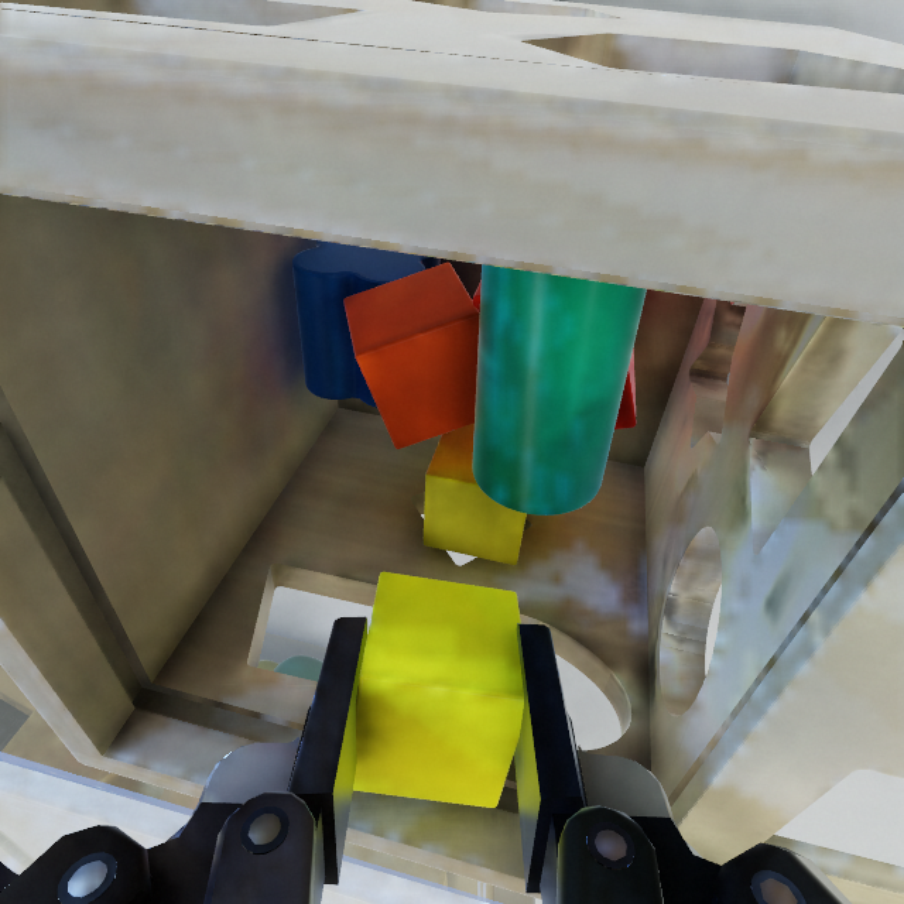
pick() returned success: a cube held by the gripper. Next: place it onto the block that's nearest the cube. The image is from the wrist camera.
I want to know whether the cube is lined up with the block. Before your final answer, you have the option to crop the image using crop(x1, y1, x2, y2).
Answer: crop(170, 300, 710, 840)
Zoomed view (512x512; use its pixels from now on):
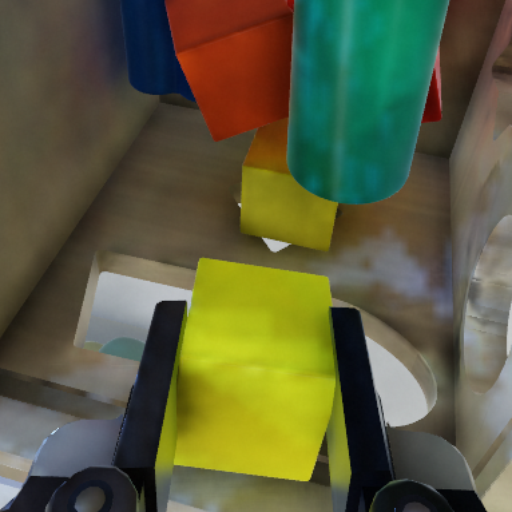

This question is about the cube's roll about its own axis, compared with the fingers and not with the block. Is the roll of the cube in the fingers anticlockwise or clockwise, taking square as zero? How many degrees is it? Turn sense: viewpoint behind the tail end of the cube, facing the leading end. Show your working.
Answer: Across its leading end, its midline runs from x=191, y=306 to x=315, y=324
Square in the fingers, that would run from x=191, y=312 to x=316, y=318
So it's rolled about 7° clockwise
=> Clockwise, 7°

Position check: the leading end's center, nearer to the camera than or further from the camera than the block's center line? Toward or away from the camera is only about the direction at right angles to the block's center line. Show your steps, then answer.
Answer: Leading end at x=254, y=315, block at x=286, y=211
Gap along the axis ≈ 40.4 mm
Pushed straight on, it lands at x=287, y=198
Its miss has a component of 12.3 px nearer to the camera
Scale that way ≈ 2.36 px/mm
Offset = 12.3 / 2.36 = 5.2 mm
=> Nearer

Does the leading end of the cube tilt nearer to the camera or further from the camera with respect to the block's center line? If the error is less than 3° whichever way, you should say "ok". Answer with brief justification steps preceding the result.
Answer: If it were straight, the cube would be seen about 57° from end-on
It's seen about 42° from end-on
Its tail end leans 57 - 42 = 15° nearer to the camera, so its leading end points further from the camera
=> Further

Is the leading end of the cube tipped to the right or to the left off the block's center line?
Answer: Left

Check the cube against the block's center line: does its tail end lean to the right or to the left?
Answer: Right

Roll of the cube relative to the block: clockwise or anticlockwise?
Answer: Clockwise

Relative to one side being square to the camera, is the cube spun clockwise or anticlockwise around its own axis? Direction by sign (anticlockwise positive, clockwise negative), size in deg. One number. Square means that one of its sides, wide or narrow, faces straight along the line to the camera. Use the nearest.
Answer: -7
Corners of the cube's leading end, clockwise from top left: x=199, y=255, x=329, y=275, x=303, y=369, x=184, y=352
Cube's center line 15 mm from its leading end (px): x=251, y=364
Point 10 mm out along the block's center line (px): x=279, y=235
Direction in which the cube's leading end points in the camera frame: [0.01, -0.43, 0.90]
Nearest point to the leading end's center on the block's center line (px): x=253, y=327
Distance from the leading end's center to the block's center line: 5.3 mm
